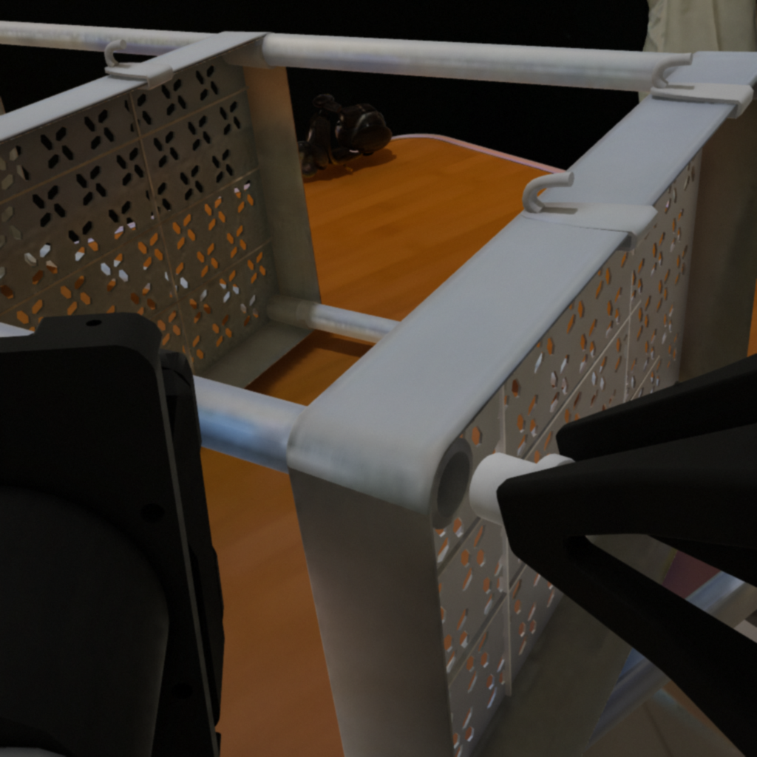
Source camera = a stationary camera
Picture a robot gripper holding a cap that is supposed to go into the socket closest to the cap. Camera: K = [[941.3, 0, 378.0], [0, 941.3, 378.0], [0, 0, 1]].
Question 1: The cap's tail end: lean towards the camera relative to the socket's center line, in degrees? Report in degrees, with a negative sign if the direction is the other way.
+11
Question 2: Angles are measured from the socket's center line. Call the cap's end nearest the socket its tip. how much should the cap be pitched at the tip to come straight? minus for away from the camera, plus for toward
+11°
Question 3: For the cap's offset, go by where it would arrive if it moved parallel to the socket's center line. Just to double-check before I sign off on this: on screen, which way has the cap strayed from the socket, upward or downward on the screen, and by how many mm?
Upward, 2.1 mm
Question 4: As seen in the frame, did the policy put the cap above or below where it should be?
Above
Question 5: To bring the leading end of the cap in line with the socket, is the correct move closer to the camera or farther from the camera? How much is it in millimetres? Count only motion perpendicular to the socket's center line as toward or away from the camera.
2.1 mm farther
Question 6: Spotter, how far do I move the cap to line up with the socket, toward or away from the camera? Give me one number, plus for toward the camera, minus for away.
-2.1 mm
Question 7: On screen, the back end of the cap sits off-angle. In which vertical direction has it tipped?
Down
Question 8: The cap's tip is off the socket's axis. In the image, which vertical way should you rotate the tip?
Down
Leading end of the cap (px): (487, 483)
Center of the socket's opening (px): (453, 484)
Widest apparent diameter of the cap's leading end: 68 px
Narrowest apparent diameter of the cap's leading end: 35 px
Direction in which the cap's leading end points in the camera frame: [-0.75, -0.21, 0.63]
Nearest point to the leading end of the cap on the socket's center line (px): (488, 495)
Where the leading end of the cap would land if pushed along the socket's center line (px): (452, 473)
